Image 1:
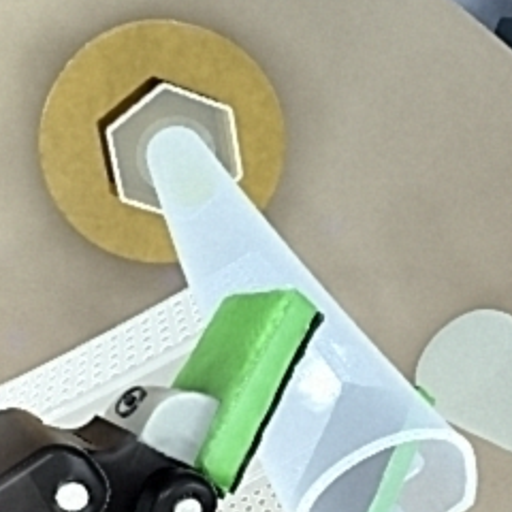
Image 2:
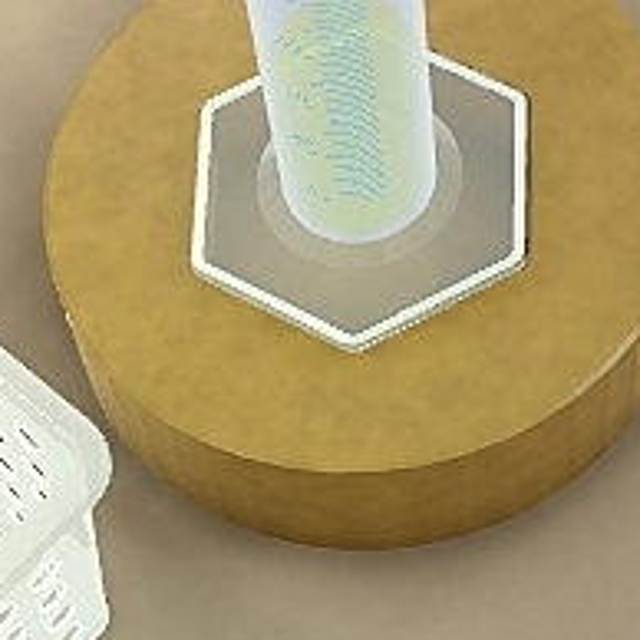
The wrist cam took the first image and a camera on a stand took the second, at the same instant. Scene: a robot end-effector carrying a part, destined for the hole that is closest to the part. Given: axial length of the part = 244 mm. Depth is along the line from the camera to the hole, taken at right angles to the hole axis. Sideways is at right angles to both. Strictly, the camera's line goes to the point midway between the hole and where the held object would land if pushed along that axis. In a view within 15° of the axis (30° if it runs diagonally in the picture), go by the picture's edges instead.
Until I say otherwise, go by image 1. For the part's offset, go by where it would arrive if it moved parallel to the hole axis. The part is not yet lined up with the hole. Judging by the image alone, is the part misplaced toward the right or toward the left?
Toward the right
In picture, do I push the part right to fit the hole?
No
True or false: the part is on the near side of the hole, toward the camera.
False
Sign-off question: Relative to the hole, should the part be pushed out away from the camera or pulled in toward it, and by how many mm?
In toward the camera, 3.8 mm
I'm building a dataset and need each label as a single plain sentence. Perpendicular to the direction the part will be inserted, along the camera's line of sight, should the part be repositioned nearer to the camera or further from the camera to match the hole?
It should be repositioned nearer to the camera.
